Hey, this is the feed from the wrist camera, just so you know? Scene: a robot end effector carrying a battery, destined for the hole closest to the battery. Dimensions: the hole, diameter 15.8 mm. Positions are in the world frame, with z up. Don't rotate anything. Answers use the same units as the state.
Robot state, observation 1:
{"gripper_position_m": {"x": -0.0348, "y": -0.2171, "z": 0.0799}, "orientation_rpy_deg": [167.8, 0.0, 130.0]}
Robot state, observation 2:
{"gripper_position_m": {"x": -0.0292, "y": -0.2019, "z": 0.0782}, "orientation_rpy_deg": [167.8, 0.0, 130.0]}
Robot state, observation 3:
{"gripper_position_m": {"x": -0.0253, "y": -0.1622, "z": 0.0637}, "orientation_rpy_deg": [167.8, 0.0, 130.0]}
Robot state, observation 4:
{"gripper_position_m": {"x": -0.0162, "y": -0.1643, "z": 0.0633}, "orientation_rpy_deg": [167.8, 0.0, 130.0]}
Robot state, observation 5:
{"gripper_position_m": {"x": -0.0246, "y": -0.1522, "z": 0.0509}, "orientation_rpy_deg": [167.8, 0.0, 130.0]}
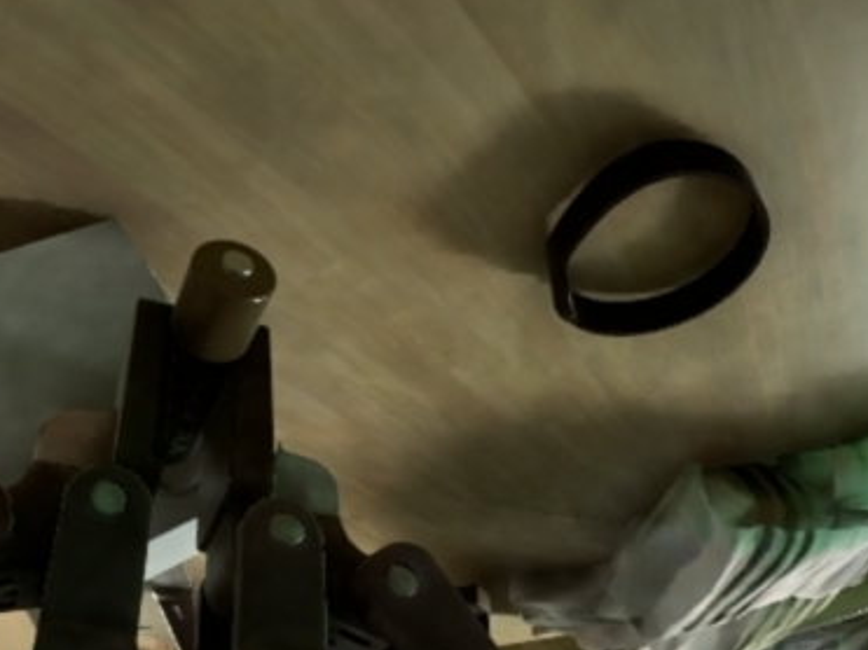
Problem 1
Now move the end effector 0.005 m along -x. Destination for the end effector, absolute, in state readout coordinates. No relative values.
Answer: {"x": -0.0296, "y": -0.1522, "z": 0.0509}

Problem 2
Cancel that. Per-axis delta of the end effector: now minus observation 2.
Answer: {"x": 0.0046, "y": 0.0497, "z": -0.0273}
